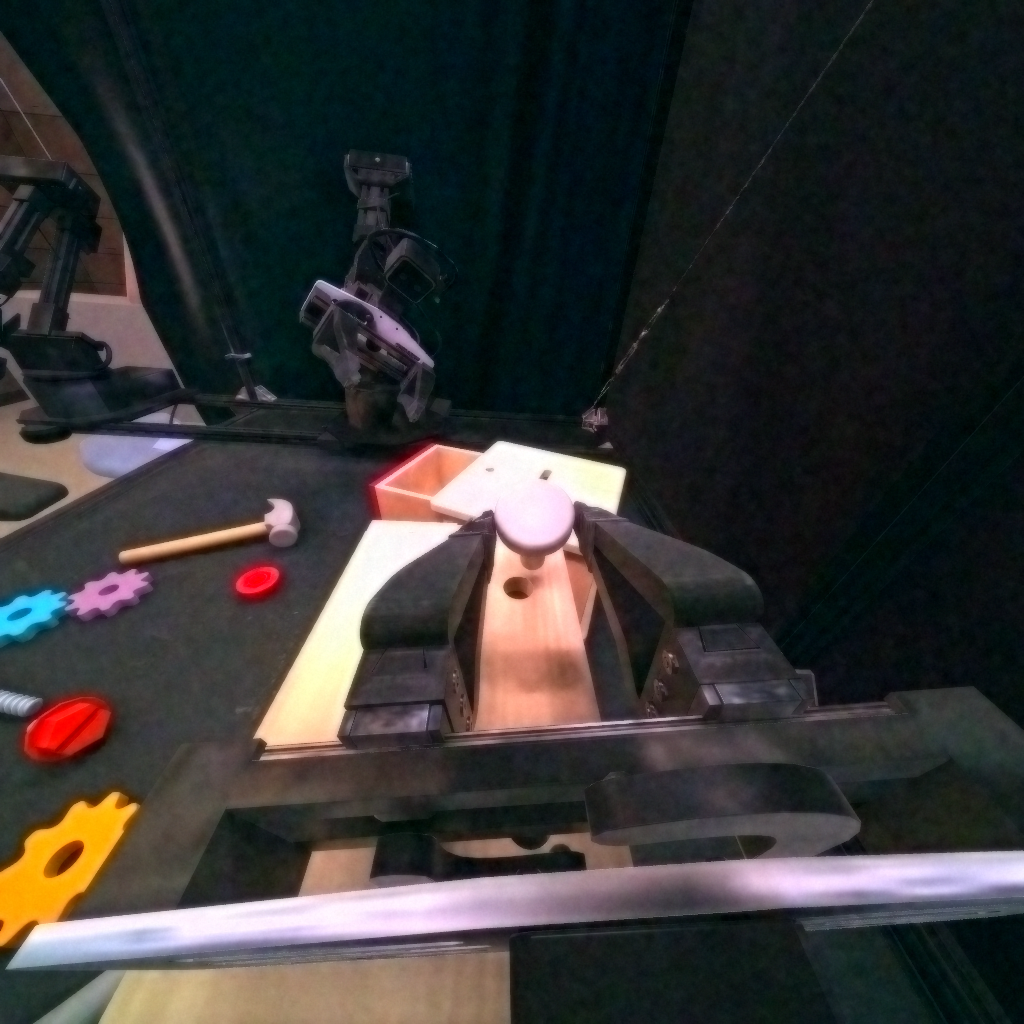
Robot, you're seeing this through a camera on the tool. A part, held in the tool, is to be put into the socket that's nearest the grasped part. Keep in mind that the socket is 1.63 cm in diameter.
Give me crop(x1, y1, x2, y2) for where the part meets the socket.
crop(440, 460, 620, 640)
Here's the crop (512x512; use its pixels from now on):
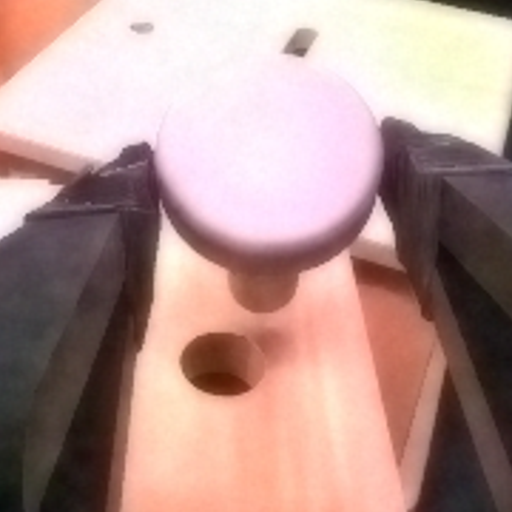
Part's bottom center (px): (262, 280)
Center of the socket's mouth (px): (222, 362)
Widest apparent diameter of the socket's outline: 85 px
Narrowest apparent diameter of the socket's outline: 64 px
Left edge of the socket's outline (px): (180, 357)
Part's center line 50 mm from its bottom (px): (268, 161)
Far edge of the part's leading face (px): (265, 248)
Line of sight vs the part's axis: 21°
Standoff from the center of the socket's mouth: 10.7 mm
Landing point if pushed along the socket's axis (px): (257, 320)
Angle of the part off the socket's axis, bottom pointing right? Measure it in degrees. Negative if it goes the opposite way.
2
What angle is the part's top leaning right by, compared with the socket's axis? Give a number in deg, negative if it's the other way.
-2
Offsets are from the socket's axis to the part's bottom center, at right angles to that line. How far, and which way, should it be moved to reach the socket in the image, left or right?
5.7 mm left
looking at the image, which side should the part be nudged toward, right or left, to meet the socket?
left
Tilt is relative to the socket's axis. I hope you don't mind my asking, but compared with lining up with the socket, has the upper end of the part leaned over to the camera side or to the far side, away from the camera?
Camera side
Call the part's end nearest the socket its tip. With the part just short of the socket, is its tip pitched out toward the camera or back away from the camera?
Back away from the camera
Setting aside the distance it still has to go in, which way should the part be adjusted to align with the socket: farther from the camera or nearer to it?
Nearer
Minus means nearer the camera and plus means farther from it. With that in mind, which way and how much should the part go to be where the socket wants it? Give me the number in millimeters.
-12.7 mm
